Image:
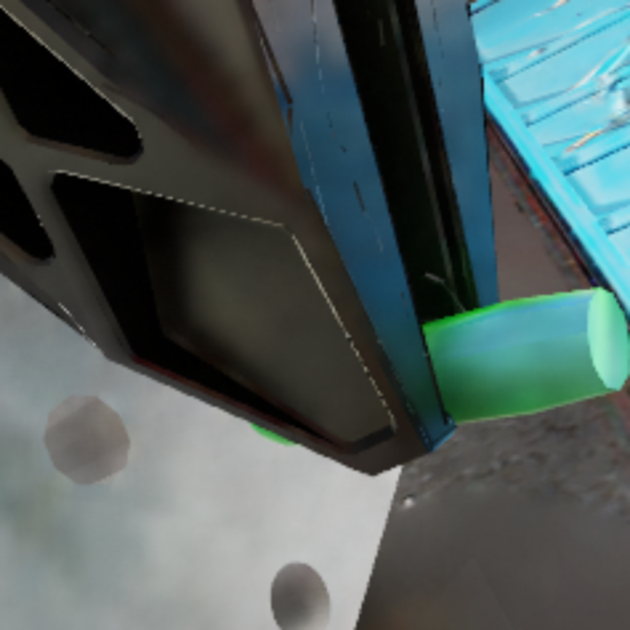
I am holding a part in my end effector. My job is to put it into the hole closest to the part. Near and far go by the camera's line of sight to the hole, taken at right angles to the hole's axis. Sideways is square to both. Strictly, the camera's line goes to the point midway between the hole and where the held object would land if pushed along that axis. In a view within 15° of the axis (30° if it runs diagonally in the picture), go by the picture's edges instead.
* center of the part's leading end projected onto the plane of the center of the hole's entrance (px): (118, 480)
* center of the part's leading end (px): (268, 409)
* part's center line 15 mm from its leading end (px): (432, 377)
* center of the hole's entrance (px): (88, 440)
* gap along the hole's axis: 23.0 mm
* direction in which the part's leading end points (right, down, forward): [-0.69, 0.08, 0.72]
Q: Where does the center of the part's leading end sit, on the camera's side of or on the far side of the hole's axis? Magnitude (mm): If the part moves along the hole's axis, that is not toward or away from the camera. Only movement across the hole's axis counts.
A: 0.9 mm to the far side
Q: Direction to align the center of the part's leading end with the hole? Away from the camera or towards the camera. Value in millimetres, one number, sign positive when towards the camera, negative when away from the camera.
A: 0.9
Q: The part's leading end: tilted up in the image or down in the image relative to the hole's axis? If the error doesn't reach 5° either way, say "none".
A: up
